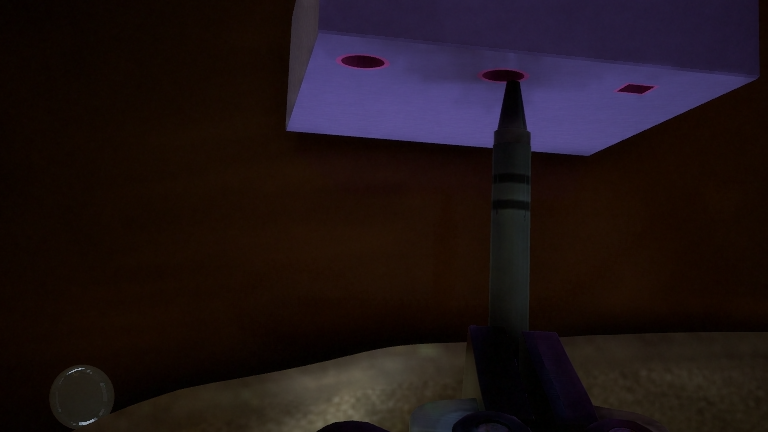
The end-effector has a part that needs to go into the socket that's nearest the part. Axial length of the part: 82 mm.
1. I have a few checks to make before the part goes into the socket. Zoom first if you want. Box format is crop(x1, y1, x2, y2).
crop(440, 10, 630, 200)
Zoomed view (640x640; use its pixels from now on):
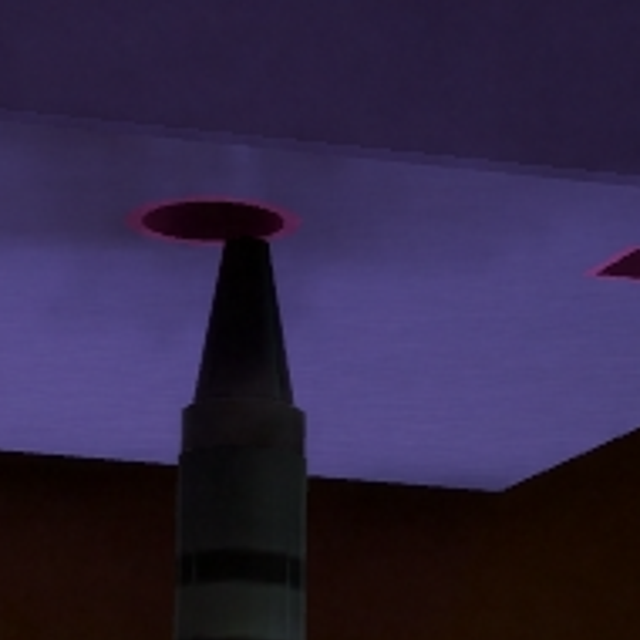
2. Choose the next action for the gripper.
Swing the part's tail end 5° away from the camera, pivoting on its leading end. Shift the part 2 mm left and 1 mm toward the camera. Then slide it straight in.
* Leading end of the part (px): (246, 235)
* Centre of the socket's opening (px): (213, 222)
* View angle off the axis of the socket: 73°
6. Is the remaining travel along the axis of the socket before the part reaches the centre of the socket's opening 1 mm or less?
Yes
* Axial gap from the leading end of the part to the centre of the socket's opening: 1 mm
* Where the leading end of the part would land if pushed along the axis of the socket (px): (247, 226)
